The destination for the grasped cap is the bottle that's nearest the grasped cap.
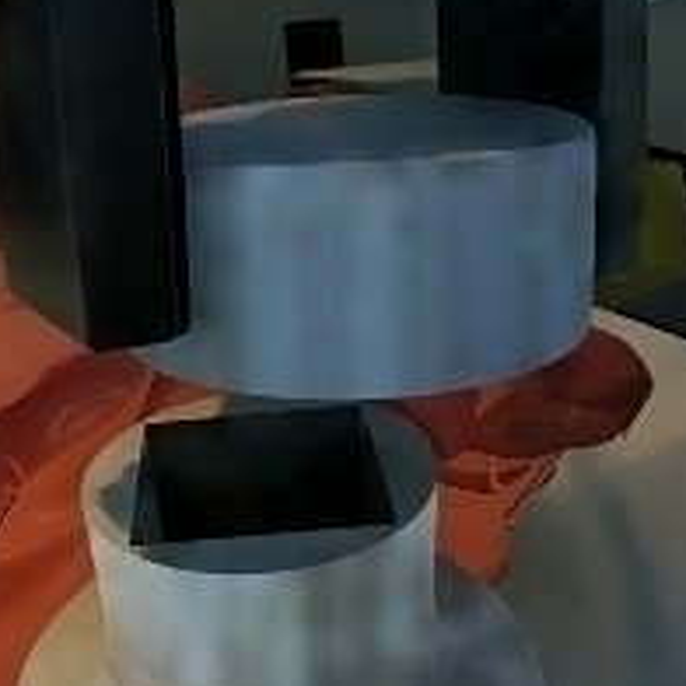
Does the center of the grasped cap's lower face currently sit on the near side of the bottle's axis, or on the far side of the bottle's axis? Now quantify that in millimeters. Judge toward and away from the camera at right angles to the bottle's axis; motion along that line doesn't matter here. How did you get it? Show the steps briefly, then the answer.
Leading end at (355, 302), bottle at (257, 467)
Gap along the axis ≈ 12.8 mm
Pushed straight on, it lands at (360, 436)
Its miss has a component of 26.2 px to the far side
Scale that way ≈ 5.5 px/mm
Offset = 26.2 / 5.5 = 4.8 mm
Answer: far side, 4.8 mm

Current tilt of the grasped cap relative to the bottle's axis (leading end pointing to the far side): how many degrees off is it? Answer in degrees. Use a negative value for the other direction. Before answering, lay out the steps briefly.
Leading end at (355, 302)
10 mm back along its center line: (347, 186)
If it were straight, that would be at (348, 187)
The difference has a component of 0.7 px to the far side
At about 2.85 px/mm, that's 0.7 / 2.85 = 0.2 mm
Its top leans asin(0.2 / 10) = 1° that way, so its leading end points to the near side
Answer: -1
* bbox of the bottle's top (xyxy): [80, 390, 437, 574]
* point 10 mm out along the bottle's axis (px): (247, 361)
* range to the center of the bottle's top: 8.0 cm
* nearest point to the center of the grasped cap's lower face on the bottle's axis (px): (244, 329)
